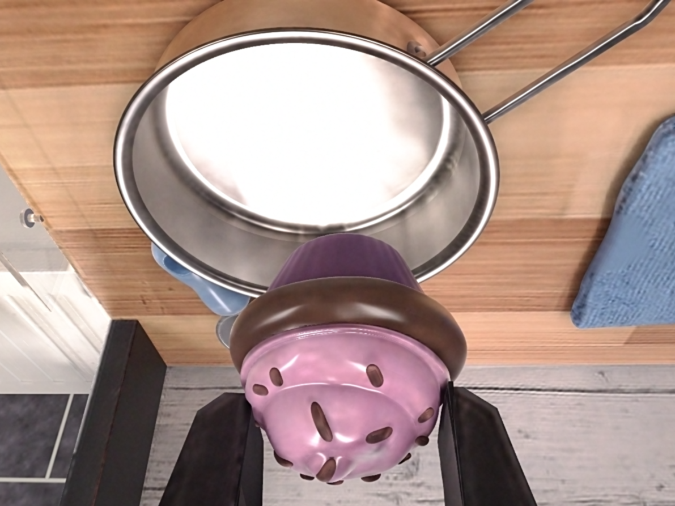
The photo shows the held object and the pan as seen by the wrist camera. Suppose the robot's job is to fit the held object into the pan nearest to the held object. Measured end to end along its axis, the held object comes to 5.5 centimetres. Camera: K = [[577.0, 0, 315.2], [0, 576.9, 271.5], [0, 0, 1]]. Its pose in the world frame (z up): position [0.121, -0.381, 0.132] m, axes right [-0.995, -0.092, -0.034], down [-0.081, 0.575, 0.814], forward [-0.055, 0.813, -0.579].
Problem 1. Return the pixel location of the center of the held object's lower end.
(344, 270)
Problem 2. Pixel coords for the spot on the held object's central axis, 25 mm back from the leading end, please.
(345, 357)
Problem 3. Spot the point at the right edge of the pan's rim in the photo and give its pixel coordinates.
(477, 207)
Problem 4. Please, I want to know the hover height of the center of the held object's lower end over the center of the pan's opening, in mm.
18 mm
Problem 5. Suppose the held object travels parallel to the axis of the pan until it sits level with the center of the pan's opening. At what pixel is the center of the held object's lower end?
(344, 214)
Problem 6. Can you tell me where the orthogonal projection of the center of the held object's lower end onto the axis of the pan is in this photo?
(298, 257)
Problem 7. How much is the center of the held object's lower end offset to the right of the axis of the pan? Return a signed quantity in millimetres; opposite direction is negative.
12
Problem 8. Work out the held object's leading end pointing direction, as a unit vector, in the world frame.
[0.00, 0.05, -1.00]
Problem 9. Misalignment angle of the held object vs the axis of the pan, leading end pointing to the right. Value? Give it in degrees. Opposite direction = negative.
-0.4
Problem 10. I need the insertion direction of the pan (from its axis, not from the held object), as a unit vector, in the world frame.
[0.00, 0.00, -1.00]
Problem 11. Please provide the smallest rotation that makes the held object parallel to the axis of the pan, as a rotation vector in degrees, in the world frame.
[-3, 0, 0]
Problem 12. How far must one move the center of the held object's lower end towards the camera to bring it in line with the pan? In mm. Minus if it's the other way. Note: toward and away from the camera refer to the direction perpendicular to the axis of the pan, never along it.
5
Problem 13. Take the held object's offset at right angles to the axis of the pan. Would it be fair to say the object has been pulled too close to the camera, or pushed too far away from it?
pushed
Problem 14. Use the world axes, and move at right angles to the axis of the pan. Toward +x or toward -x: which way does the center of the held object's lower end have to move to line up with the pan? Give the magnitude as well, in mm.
+x, 12 mm
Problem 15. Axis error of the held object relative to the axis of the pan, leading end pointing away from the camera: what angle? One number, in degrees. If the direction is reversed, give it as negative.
3.1
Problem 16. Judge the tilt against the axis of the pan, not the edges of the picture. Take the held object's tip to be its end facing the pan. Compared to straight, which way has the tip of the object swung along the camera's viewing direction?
Away from the camera
